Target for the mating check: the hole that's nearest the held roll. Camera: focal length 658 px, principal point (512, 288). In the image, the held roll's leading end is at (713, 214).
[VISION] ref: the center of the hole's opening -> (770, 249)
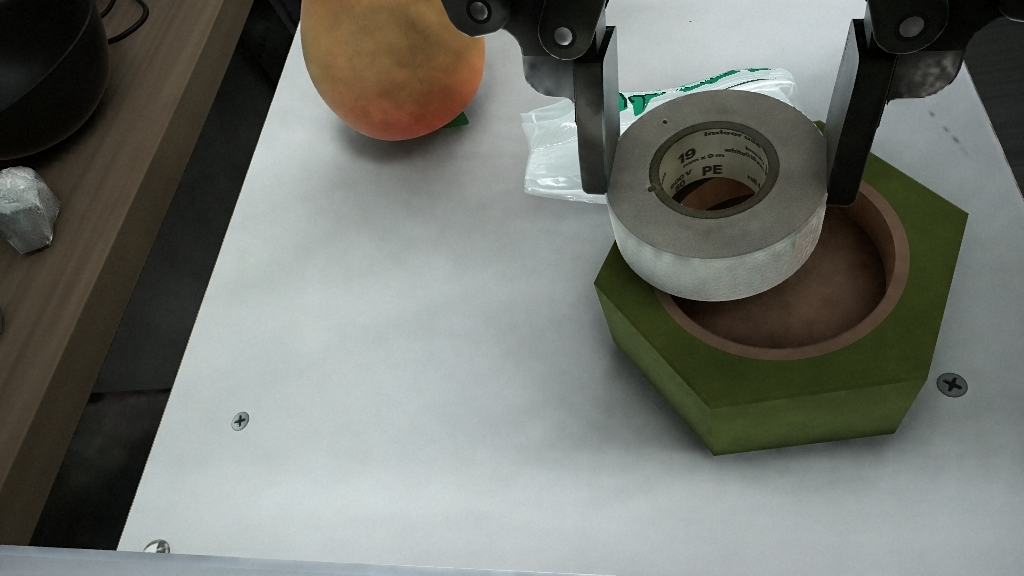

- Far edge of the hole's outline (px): (769, 164)
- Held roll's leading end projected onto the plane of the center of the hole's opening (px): (713, 217)

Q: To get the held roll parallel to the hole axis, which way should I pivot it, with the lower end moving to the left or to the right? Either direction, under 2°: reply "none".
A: none
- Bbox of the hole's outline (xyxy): [658, 164, 895, 348]
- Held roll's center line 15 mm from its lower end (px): (712, 180)

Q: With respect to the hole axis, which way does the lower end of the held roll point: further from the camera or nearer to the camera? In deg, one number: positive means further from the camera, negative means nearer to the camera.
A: 0.8

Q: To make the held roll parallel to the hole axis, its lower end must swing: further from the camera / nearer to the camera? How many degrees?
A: 0.8° nearer
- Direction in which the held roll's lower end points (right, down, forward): [0.27, 0.50, 0.83]

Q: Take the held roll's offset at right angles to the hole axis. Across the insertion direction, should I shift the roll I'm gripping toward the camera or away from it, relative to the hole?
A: I should shift it toward the camera.

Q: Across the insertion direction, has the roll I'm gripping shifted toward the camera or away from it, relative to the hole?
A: It has shifted away from the camera.

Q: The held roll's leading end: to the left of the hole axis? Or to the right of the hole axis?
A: Left

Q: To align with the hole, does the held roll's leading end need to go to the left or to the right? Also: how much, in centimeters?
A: 1.45 cm right
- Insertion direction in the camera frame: [0.28, 0.51, 0.82]
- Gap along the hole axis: 0.11 cm
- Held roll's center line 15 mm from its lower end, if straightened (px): (711, 179)
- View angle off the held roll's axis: 35.8°
